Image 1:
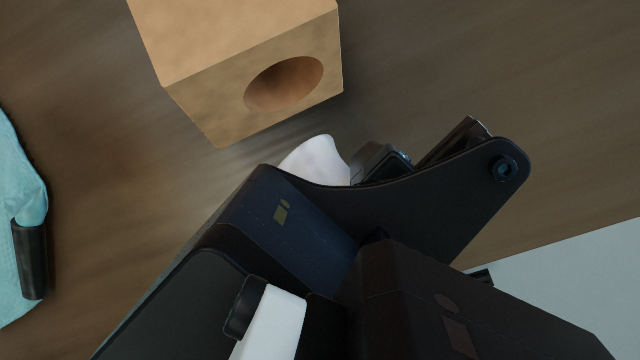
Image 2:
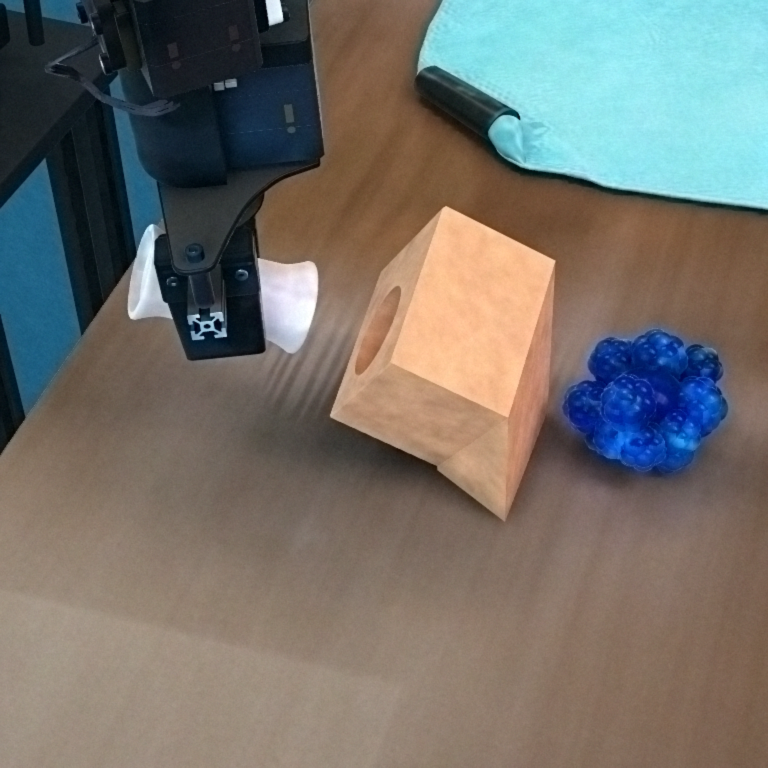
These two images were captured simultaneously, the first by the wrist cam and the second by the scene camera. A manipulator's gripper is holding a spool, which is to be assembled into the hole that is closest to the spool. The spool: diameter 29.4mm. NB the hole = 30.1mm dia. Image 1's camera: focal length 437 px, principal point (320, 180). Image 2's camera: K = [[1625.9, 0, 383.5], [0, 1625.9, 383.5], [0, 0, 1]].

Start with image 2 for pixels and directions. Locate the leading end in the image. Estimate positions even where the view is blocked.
(302, 307)
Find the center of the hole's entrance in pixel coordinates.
(377, 330)
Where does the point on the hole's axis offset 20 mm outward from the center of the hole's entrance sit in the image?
(319, 302)
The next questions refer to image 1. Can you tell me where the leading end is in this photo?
(300, 162)
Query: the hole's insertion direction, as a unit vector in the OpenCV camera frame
[-0.43, -0.86, 0.29]
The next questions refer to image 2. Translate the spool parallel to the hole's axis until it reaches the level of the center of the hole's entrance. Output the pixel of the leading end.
(361, 335)
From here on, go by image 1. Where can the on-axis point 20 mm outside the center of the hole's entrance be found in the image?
(308, 134)
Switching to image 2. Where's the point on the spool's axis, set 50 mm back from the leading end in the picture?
(147, 272)
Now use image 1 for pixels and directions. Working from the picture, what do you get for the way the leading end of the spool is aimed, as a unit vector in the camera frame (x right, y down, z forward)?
[-0.63, -0.72, 0.28]
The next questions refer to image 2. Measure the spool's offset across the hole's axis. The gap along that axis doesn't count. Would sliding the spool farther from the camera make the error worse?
Yes
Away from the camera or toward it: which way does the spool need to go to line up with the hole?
toward
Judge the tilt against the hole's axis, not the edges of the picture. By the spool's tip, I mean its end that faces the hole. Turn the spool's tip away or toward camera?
toward
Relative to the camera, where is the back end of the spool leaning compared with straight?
Toward the camera
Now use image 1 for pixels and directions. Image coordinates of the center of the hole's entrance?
(284, 86)
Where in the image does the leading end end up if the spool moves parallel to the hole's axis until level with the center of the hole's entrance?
(278, 116)
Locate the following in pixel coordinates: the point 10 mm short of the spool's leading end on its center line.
(317, 181)
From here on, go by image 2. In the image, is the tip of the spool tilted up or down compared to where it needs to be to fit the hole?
up
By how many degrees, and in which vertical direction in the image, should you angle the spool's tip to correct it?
12° down
